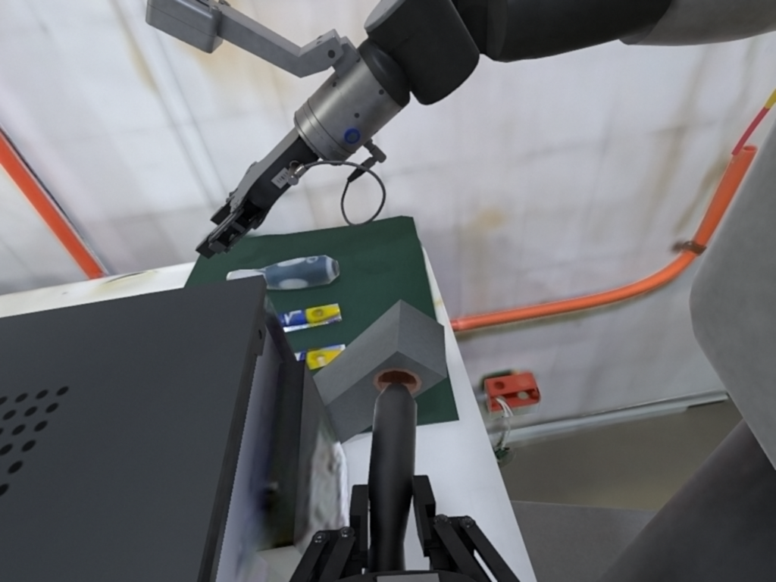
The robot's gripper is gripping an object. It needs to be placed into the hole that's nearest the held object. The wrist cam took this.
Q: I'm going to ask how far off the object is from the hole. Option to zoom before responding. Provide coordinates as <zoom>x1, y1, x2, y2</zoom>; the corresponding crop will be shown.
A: <zoom>300, 340, 500, 540</zoom>
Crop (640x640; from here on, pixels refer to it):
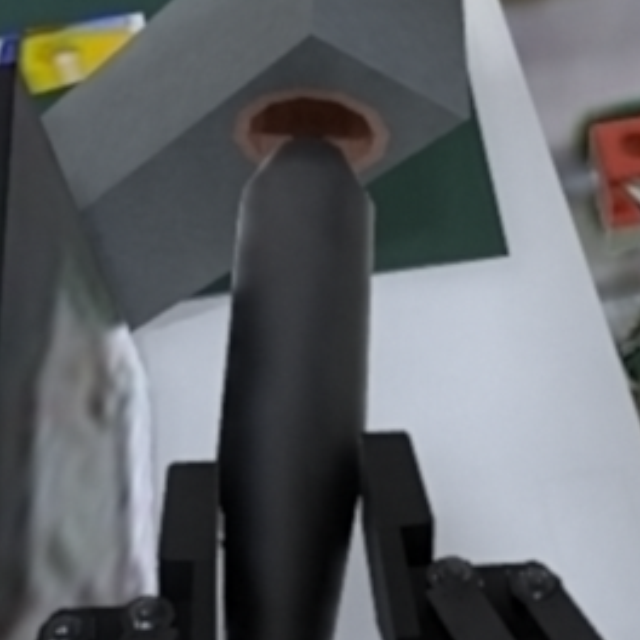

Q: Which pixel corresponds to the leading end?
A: (309, 159)

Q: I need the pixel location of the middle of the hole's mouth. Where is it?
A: (310, 136)

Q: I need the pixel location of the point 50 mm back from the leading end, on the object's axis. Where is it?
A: (292, 436)

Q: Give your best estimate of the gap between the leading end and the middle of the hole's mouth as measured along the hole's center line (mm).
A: 9 mm

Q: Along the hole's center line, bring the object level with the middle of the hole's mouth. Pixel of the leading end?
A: (311, 119)

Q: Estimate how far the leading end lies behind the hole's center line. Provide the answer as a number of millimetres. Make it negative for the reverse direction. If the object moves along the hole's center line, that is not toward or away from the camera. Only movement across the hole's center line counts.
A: -5

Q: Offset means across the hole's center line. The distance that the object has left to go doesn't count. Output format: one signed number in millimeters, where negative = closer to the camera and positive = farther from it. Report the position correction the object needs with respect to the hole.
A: 5

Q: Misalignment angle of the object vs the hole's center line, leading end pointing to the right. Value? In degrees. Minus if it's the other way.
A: 0

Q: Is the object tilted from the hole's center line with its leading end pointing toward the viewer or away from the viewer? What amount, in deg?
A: 0°

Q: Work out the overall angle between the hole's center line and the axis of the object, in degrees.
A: 0°
